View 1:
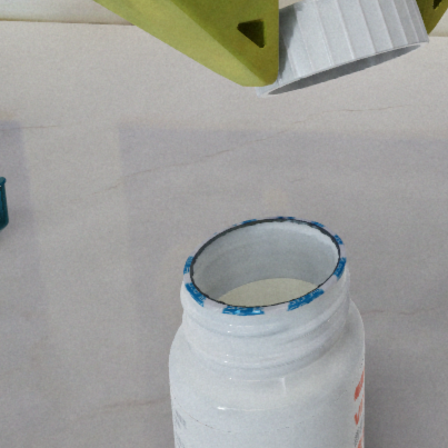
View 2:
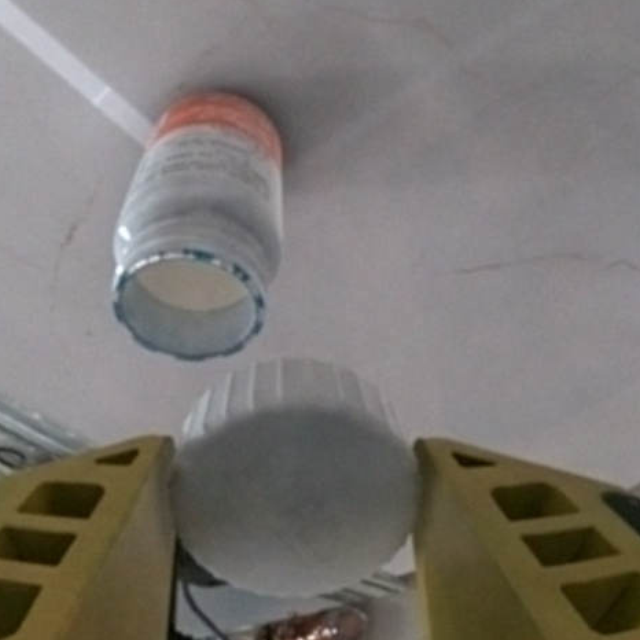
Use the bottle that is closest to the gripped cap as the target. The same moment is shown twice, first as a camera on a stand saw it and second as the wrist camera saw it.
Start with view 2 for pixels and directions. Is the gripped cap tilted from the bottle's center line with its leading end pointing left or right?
right
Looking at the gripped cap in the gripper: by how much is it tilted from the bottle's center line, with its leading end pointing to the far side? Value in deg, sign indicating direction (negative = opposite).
27
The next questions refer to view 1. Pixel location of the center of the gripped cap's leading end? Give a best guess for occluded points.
(345, 70)
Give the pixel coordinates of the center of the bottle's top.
(267, 257)
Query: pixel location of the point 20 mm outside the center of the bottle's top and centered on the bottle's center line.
(264, 175)
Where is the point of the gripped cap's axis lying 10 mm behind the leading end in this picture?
(333, 30)
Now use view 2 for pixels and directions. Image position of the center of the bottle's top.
(188, 312)
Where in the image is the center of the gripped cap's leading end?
(293, 462)
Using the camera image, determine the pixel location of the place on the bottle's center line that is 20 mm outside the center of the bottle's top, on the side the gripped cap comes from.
(178, 382)
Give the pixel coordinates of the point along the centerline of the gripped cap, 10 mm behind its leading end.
(294, 494)
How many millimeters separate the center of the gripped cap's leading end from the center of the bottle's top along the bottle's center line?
38.8 mm
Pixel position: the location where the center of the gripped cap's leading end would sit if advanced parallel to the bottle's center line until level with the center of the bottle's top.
(288, 311)
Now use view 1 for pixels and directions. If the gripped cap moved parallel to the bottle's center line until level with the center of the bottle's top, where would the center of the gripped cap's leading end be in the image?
(346, 218)
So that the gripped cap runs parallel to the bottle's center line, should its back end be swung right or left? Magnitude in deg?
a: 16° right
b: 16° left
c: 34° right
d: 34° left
a
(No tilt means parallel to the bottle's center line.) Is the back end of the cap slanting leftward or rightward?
It slants leftward.
